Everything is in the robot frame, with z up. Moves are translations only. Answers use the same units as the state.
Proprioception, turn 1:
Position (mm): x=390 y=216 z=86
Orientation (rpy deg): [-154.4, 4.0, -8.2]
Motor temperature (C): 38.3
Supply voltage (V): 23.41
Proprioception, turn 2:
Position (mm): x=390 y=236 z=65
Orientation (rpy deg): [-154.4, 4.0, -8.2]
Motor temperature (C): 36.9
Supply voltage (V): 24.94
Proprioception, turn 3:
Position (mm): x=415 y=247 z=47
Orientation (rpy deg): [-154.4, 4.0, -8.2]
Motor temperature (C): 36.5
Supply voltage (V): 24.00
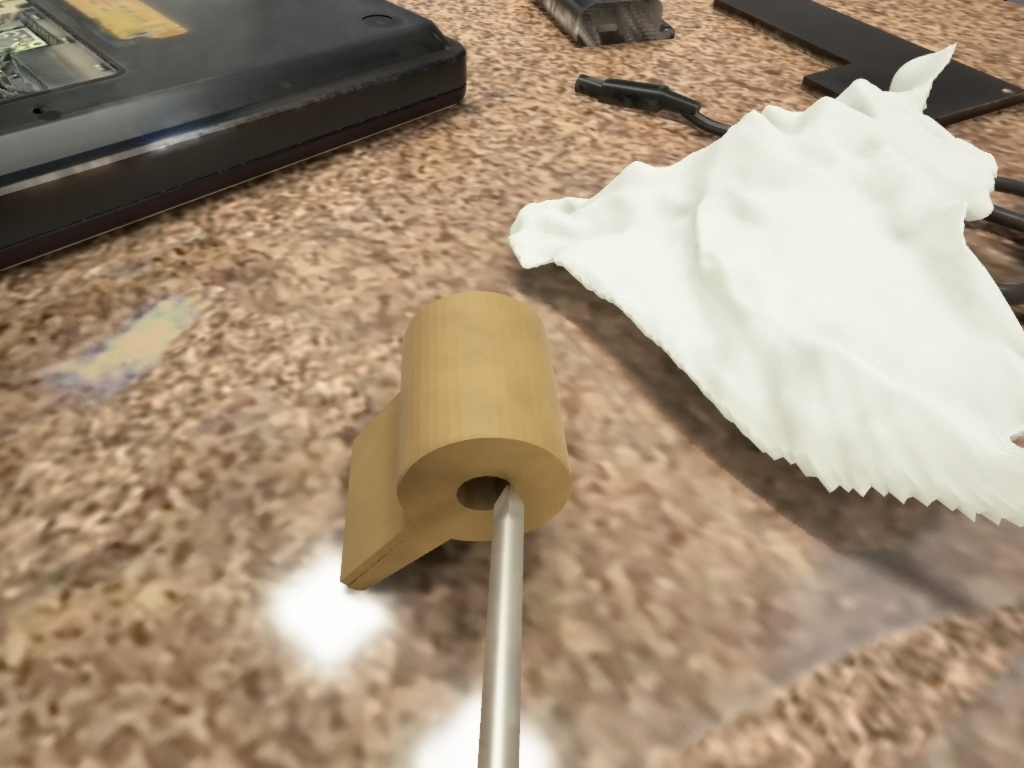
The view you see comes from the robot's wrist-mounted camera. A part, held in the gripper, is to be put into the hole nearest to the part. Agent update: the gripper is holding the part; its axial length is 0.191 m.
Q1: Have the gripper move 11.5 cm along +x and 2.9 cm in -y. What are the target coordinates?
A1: x=530 y=218 z=47
